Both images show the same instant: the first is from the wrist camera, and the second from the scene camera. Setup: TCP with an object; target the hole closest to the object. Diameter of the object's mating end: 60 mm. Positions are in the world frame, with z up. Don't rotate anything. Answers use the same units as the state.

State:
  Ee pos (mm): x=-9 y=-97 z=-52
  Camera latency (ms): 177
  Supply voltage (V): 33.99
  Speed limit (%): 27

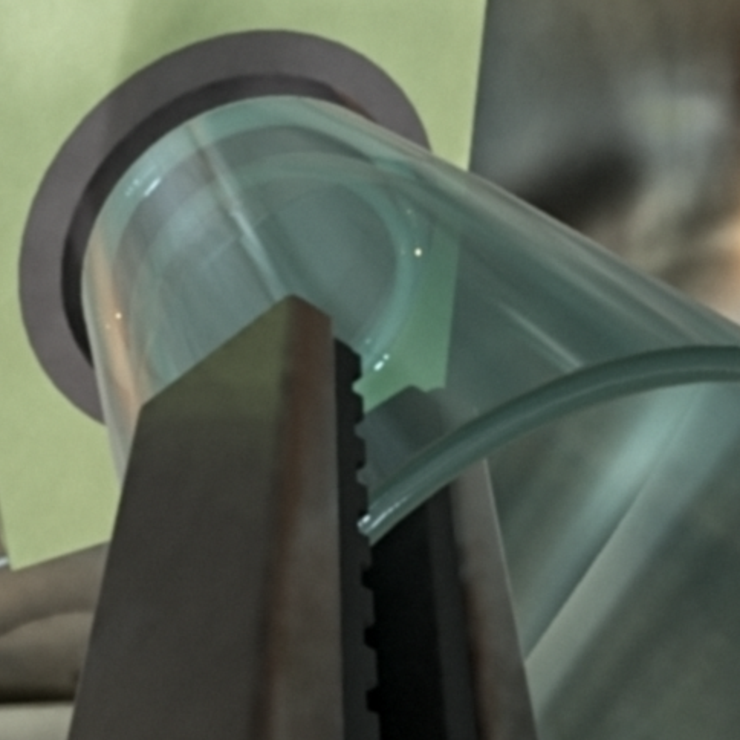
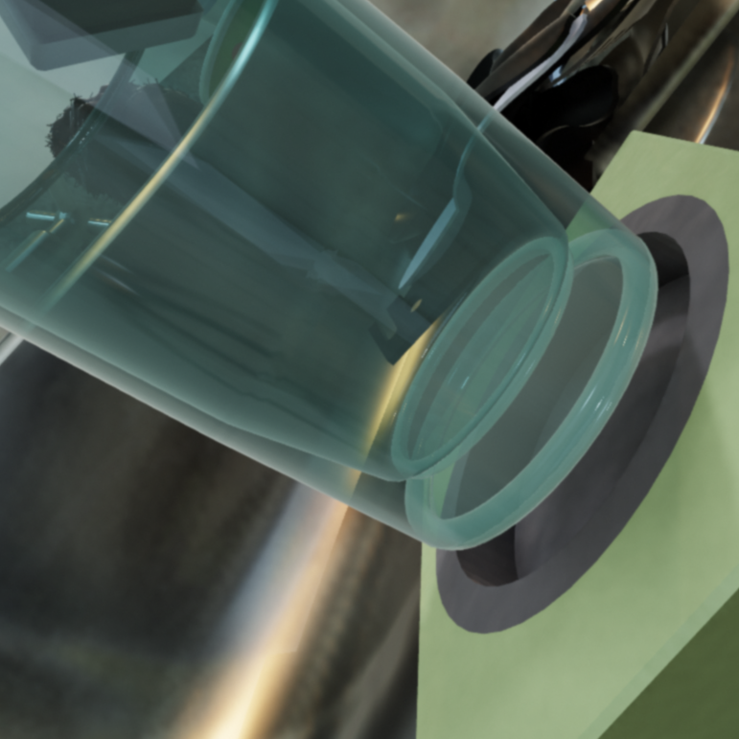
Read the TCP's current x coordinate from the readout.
-9
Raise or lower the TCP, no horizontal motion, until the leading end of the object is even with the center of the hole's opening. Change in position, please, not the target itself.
x=0 y=0 z=-5
